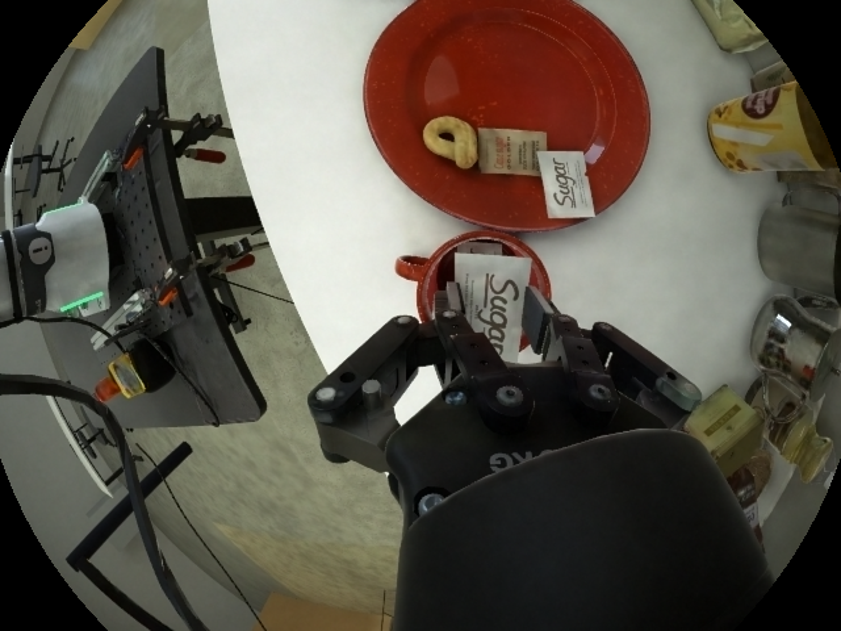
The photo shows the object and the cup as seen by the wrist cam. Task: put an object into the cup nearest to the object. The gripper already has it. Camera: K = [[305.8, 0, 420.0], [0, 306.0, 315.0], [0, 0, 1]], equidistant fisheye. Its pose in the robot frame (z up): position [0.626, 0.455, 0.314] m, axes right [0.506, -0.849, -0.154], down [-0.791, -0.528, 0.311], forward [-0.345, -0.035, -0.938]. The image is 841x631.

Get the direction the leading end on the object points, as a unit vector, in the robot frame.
[-0.05, 0.02, -1.00]
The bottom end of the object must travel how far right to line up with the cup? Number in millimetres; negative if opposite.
-1
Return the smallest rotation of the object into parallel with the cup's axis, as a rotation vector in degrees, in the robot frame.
[-1, -3, 0]
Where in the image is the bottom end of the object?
(487,313)
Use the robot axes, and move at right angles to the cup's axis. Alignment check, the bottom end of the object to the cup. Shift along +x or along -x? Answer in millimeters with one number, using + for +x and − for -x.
-2
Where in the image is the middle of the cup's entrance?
(484,300)
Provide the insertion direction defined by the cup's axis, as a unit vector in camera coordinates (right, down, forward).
[0.15, -0.31, 0.94]
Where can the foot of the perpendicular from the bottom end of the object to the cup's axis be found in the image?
(487,316)
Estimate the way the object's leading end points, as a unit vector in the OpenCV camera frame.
[0.12, -0.28, 0.95]
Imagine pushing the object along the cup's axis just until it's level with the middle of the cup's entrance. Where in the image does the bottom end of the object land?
(485,298)
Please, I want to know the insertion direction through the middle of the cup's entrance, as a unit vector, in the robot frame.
[0.00, 0.00, -1.00]
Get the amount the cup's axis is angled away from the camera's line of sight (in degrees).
16
